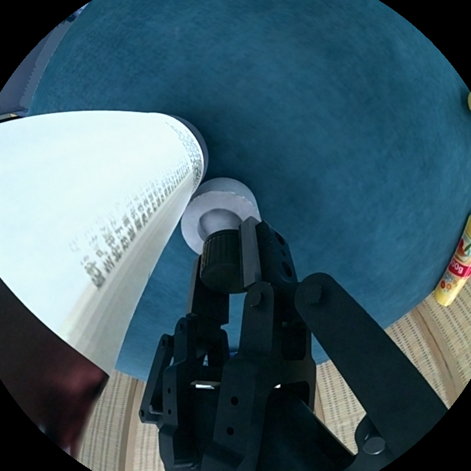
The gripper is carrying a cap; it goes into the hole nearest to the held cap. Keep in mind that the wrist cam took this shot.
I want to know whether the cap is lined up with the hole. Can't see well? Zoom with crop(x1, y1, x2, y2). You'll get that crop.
crop(140, 160, 280, 300)
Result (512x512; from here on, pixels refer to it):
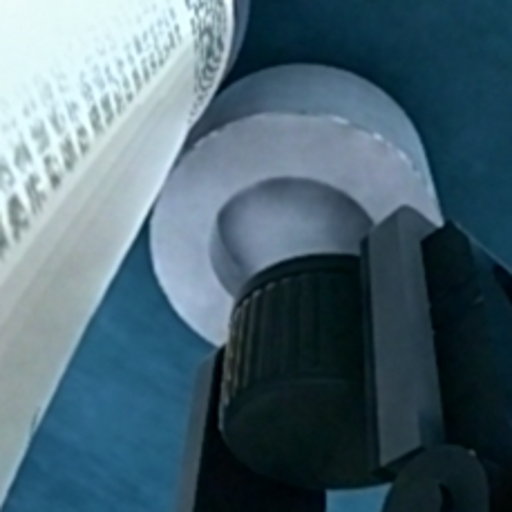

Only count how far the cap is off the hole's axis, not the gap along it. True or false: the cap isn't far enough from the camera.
True

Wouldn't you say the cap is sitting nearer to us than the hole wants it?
Yes

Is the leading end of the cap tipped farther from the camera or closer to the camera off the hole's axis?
Closer

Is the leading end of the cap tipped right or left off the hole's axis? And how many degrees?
Left, 2°

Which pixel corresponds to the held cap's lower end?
(334, 327)

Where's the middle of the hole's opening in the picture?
(295, 255)

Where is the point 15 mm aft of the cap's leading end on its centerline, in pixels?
(334, 412)

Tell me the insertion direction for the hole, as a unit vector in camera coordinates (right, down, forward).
[-0.01, -0.54, 0.84]

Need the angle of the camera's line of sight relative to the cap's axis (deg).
49°

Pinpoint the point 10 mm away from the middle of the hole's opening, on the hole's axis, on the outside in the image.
(291, 285)

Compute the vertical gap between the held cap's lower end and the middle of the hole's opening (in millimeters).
28.2 mm

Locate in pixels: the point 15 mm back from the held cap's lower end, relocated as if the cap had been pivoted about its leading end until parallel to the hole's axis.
(333, 396)

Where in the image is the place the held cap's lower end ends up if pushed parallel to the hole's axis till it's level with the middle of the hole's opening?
(335, 233)
